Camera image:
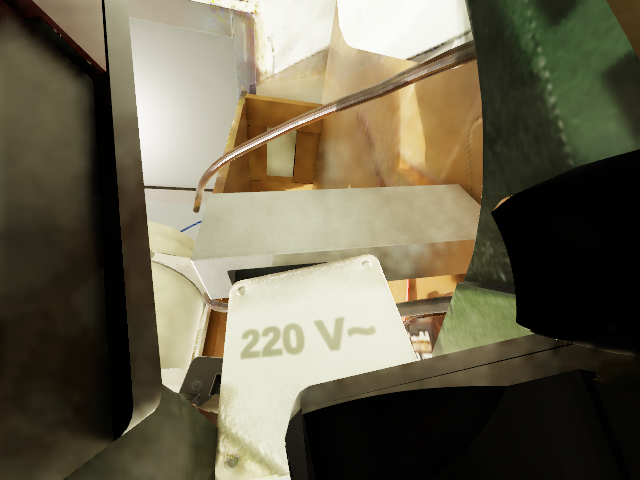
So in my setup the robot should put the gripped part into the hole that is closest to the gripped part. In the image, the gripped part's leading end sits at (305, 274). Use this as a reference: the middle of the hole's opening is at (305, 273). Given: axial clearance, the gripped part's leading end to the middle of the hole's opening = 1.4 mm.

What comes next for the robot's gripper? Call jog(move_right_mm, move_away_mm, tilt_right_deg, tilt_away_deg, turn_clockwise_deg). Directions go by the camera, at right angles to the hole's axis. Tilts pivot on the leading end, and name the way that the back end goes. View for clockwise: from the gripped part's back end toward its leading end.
jog(0.4, 1.6, 0, -4, 11)
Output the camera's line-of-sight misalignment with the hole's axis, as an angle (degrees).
54°
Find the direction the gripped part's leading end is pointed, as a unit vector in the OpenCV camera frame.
[-0.16, -0.75, 0.64]
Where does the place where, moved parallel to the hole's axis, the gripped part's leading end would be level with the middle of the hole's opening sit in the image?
(304, 272)
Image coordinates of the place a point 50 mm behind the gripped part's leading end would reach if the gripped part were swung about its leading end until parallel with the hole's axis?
(318, 370)
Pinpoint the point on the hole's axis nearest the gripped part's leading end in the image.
(306, 275)
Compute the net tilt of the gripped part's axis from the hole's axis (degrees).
4°
